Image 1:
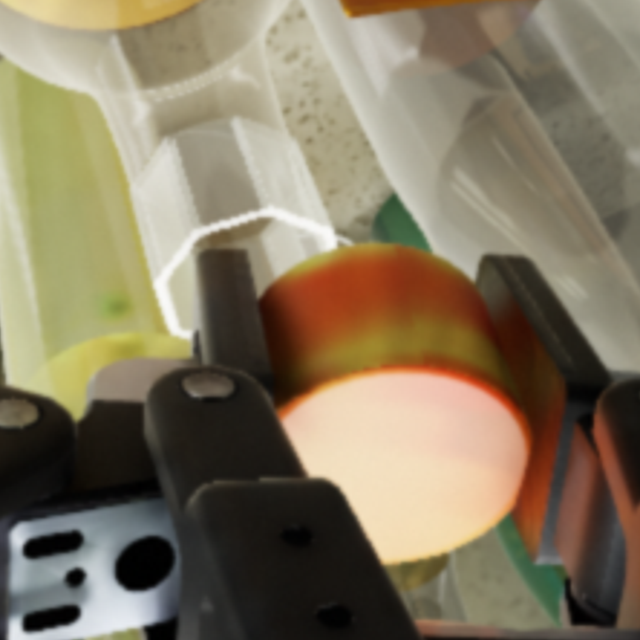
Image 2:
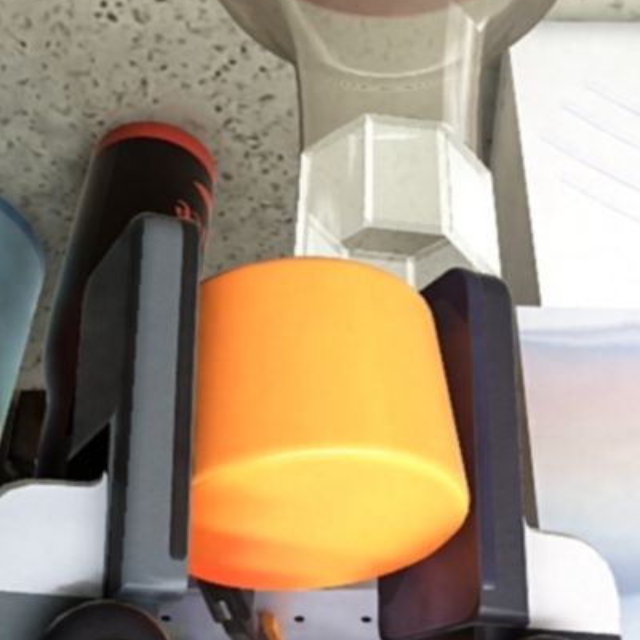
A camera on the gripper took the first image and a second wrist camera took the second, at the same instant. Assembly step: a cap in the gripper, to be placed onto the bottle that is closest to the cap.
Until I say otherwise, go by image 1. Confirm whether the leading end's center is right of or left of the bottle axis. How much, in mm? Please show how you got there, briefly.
Leading end at [365, 338], bottle at [249, 282]
Gap along the axis ≈ 11.4 mm
Pushed straight on, it lands at [339, 275]
Its miss has a component of 86.5 px right
Scale that way ≈ 7.73 px/mm
Offset = 86.5 / 7.73 = 11.2 mm
Answer: 11.2 mm right
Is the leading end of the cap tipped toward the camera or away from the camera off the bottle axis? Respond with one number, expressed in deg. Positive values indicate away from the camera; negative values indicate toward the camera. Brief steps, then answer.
Leading end at [365, 338]
20 mm back along its center line: [387, 455]
If it were straight, that would be at [417, 466]
The difference has a component of 17.2 px toward the camera
At about 5.17 px/mm, that's 17.2 / 5.17 = 3.3 mm
Its tail end leans asin(3.3 / 20) = 9° that way, so its leading end points away from the camera
Answer: 9
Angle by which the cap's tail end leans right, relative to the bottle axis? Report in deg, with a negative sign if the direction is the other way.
-8
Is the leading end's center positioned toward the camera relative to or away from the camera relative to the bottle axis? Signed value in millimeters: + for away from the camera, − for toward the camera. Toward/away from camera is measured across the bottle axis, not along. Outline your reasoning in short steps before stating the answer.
Image 1: leading end at [365, 338], bottle at [249, 282]
Image 2: leading end at [291, 337], bottle at [391, 297]
Let g be the gap along the axis, d the offset away from image 1's camera, and s the offset to the right in image 1
s ≈ 11.2 mm
In image 1 it looks 11.1 mm out along the axis: 0.73 g + 0.69 d - 0.03 s = 11.1
In image 2 it looks 4.2 mm out along the axis: 0.71 g - 0.7 d - 0.06 s = 4.2
Solving: g = 11.4 mm, d = 4.6 mm
Answer: 4.6
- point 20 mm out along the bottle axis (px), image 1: [288, 399]
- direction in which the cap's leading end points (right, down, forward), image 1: [0.02, -0.58, 0.82]
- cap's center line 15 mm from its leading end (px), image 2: [304, 460]
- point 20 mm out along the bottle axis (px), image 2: [392, 431]
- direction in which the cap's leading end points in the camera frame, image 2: [-0.09, -0.81, 0.58]
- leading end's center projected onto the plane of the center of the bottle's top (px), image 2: [296, 264]
